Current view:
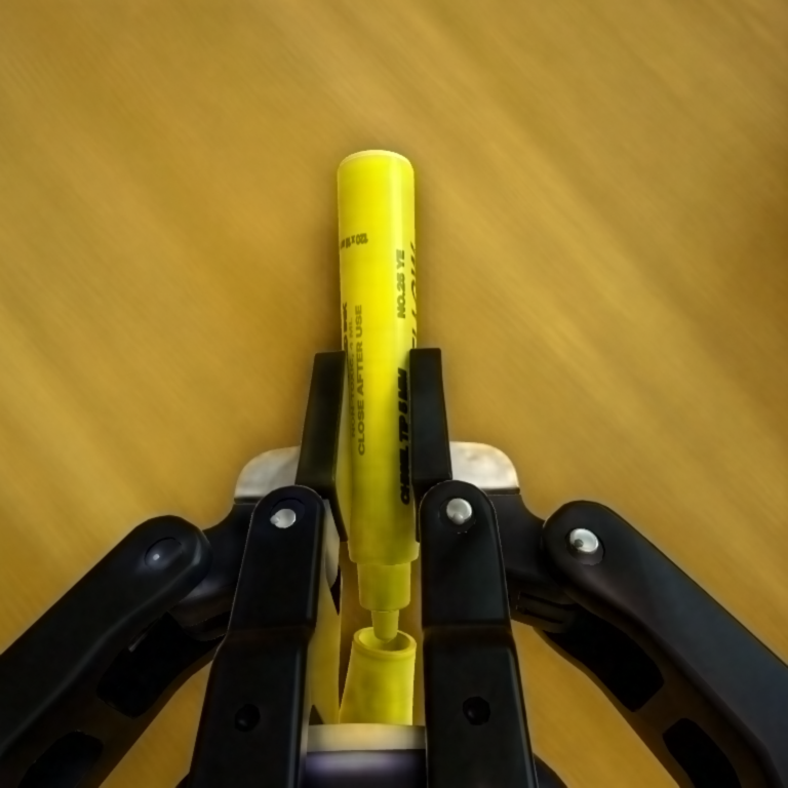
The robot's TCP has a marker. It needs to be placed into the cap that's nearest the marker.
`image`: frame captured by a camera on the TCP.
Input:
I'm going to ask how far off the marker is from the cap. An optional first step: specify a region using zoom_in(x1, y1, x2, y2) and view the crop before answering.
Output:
zoom_in(260, 510, 520, 770)
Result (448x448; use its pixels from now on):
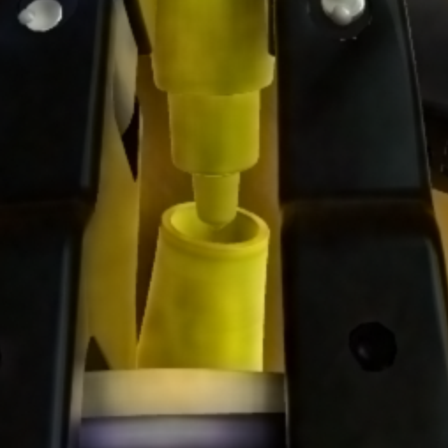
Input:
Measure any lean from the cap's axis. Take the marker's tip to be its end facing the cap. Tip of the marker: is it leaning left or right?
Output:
Right.
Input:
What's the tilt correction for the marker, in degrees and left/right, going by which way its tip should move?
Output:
8° left
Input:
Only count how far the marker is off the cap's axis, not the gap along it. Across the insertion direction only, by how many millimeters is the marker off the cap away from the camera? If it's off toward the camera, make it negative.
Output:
-8.5 mm
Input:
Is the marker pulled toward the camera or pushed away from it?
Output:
pulled
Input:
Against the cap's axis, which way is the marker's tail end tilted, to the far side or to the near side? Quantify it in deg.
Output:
far side, 1°
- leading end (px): (217, 231)
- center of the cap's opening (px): (215, 223)
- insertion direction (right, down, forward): [-0.12, 0.99, -0.04]
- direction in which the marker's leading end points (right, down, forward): [0.02, 1.00, -0.07]
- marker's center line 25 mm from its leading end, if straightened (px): (239, 39)
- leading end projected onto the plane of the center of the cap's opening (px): (214, 250)
